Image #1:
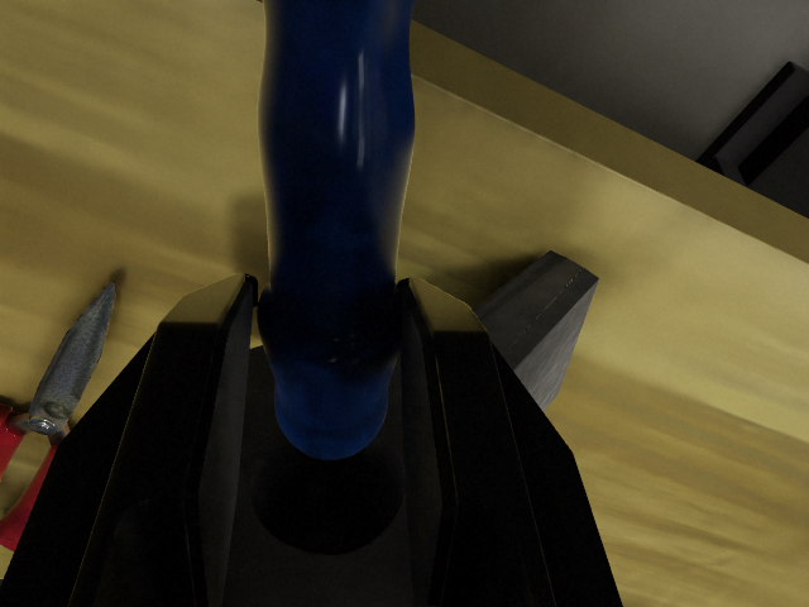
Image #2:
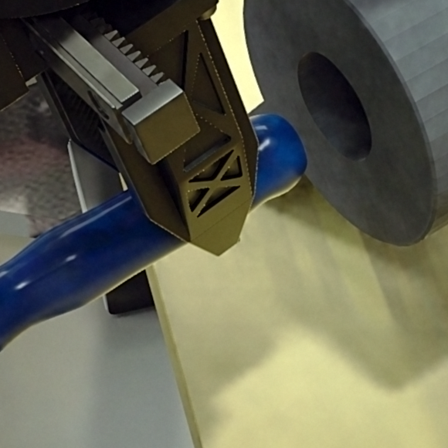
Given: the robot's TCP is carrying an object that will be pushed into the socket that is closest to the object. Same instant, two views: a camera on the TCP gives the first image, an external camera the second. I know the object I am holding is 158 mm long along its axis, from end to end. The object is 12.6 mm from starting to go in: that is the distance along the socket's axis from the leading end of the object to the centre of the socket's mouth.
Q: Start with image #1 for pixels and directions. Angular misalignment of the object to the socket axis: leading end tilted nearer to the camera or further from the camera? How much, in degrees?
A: 1° nearer
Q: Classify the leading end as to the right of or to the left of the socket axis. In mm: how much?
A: 0 mm
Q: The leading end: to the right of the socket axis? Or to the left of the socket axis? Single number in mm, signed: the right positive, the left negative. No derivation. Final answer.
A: 0
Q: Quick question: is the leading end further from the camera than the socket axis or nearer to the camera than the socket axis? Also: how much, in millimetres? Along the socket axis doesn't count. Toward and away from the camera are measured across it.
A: 3 mm further
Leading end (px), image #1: (330, 426)
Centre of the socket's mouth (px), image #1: (328, 482)
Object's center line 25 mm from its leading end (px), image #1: (333, 326)
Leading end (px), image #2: (290, 141)
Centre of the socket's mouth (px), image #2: (334, 107)
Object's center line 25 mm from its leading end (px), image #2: (199, 193)
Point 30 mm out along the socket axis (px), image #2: (226, 166)
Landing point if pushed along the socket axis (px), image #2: (334, 117)
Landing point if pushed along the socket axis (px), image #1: (330, 466)
